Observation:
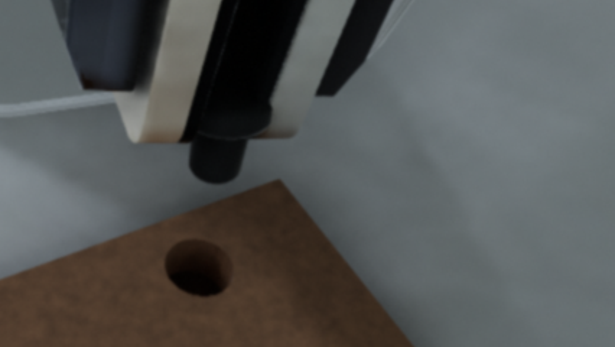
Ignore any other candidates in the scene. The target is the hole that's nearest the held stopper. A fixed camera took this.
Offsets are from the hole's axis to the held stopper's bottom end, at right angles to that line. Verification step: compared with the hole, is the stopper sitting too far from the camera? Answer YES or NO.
YES

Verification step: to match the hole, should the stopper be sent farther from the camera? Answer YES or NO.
NO

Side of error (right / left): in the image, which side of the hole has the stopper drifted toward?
Left

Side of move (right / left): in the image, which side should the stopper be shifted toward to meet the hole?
Right

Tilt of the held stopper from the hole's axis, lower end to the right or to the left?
right

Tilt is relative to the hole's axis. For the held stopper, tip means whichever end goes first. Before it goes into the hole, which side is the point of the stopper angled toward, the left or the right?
It's angled toward the right.

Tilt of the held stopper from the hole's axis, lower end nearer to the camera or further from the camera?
nearer

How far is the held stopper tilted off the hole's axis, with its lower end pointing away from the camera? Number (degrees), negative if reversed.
-7
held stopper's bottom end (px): (213, 171)
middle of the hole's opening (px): (199, 266)
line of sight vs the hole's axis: 38°
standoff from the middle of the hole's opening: 11.8 mm
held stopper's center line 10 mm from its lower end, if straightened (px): (230, 101)
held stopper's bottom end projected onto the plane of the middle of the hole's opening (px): (198, 236)
